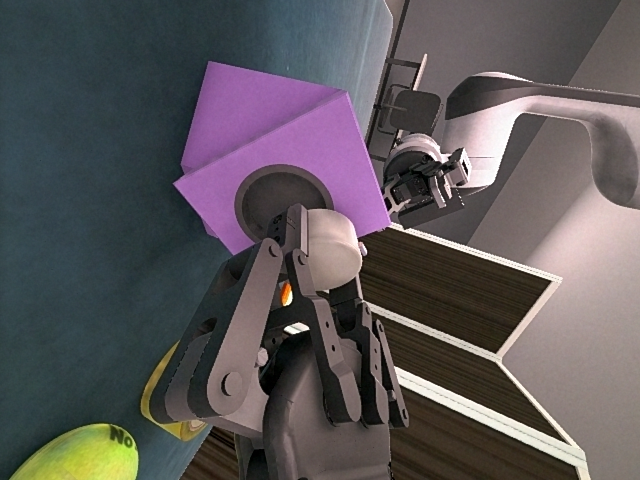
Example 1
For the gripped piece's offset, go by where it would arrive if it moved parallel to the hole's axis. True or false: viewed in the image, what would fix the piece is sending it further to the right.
False

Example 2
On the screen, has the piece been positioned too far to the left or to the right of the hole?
It has been positioned too far to the right.

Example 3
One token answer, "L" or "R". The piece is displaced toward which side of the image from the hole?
R

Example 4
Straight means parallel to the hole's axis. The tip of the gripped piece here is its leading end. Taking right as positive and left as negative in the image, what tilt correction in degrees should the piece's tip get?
5°

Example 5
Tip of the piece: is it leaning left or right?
Left.

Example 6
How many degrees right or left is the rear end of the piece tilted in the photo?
5° right.

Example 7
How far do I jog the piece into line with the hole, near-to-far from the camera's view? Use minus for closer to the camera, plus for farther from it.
-12.4 mm

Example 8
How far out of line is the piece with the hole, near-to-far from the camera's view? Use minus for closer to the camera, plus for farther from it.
+12.4 mm

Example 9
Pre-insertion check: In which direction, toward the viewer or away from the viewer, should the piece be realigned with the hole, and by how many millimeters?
Toward the viewer, 12.4 mm

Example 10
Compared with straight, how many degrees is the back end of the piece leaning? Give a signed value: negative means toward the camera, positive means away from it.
+13°
